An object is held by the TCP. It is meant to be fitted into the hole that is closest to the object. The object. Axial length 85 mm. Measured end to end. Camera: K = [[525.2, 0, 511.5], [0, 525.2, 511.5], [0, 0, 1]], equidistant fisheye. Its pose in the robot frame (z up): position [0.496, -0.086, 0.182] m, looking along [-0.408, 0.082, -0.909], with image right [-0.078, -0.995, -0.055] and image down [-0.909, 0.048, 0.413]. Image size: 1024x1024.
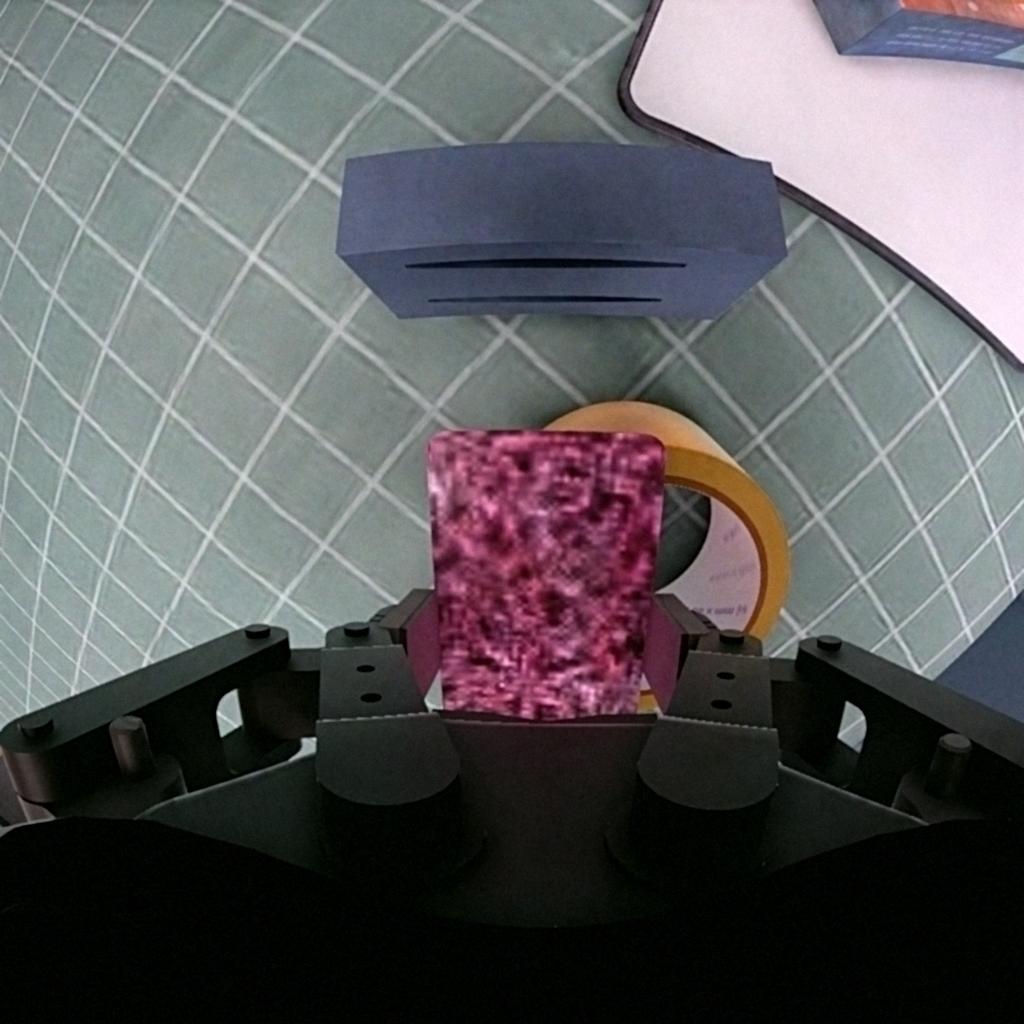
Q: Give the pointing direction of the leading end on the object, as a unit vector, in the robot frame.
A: [0.99, -0.07, -0.12]
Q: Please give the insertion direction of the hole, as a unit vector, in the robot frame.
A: [0.94, -0.05, -0.35]
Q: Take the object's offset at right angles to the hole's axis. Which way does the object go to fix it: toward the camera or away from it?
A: Away from the camera, 2.6 mm.
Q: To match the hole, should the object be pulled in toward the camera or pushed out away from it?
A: Pushed out
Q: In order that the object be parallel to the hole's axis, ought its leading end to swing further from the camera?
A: yes
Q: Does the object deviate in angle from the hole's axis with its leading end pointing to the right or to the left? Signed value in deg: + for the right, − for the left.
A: 1
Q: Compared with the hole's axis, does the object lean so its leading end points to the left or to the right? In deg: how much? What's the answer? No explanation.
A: right, 1°
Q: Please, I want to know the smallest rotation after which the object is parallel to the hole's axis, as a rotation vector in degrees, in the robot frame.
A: [1, 13, 1]
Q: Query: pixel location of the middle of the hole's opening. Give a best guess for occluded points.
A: (545, 299)
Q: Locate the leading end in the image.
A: (547, 430)
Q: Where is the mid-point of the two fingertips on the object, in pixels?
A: (542, 632)
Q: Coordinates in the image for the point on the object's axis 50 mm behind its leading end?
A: (542, 625)
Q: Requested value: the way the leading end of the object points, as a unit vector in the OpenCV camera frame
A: [0.00, -0.95, -0.30]
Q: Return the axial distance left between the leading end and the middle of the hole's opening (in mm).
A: 32.4 mm
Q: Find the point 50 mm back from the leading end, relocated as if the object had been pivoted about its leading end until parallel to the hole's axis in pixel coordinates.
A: (546, 644)
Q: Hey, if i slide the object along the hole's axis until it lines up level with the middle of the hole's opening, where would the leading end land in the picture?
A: (545, 295)
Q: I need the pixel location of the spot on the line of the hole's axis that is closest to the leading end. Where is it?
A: (546, 431)
